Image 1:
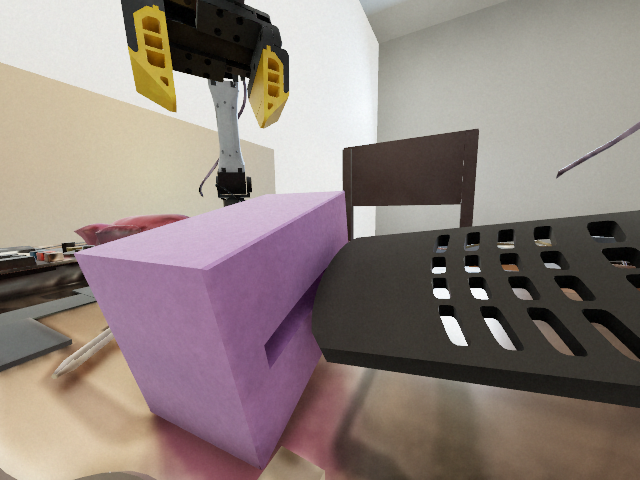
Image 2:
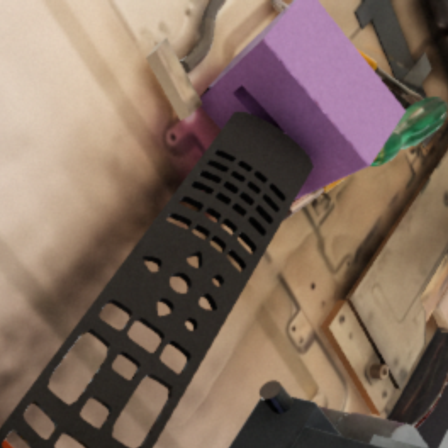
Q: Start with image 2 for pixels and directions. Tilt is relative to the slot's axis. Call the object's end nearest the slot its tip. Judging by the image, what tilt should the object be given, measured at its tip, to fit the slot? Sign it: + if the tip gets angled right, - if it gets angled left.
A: 3°
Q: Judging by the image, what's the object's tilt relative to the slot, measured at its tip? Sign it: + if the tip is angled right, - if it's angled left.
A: -3°
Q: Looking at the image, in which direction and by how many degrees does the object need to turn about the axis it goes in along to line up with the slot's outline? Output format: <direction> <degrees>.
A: clockwise 14
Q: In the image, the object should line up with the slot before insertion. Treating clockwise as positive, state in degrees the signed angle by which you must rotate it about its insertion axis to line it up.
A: +14°
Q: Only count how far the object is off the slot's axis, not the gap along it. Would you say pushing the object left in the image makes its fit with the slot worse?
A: No
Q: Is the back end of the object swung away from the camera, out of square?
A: No
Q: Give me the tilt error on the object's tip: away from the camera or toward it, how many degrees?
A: Away from the camera, 7°
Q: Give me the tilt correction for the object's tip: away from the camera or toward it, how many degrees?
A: Toward the camera, 7°
